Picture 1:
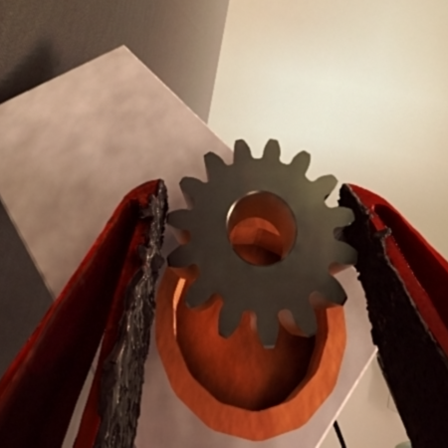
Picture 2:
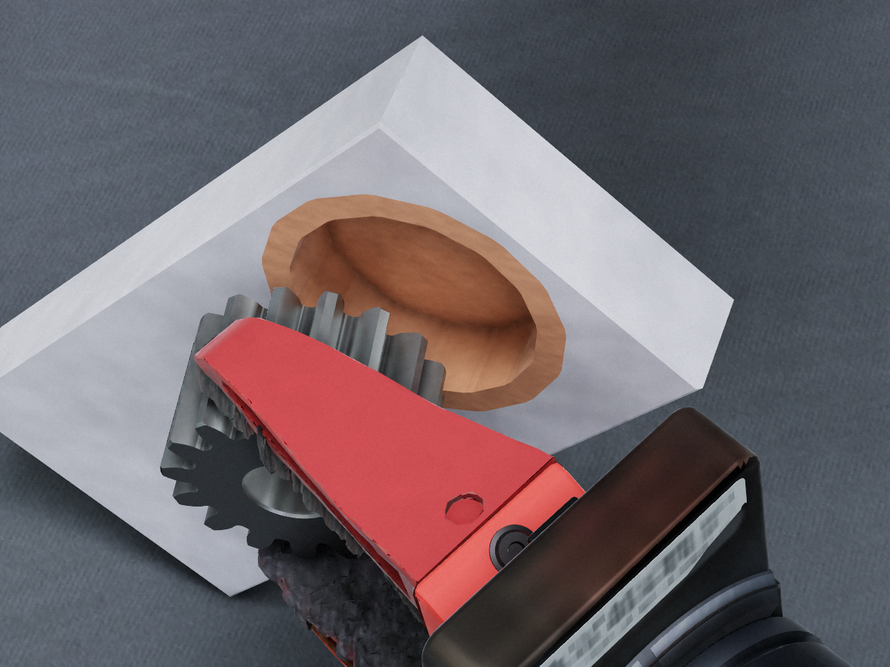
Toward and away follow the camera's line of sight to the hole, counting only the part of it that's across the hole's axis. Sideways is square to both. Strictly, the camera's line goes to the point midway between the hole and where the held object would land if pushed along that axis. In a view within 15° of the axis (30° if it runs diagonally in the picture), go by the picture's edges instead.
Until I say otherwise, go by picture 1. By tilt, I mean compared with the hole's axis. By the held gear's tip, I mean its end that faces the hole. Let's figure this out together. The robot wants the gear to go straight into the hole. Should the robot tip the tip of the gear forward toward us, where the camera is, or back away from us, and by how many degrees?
Forward toward us, 10 degrees.

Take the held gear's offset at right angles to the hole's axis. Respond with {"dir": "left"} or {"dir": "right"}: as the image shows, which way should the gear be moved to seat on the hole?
{"dir": "right"}

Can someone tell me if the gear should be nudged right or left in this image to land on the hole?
It should be nudged right.

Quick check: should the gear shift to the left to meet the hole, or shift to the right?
It should shift to the right.

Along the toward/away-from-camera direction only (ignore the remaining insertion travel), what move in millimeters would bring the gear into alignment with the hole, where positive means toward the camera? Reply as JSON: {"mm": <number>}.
{"mm": 10}
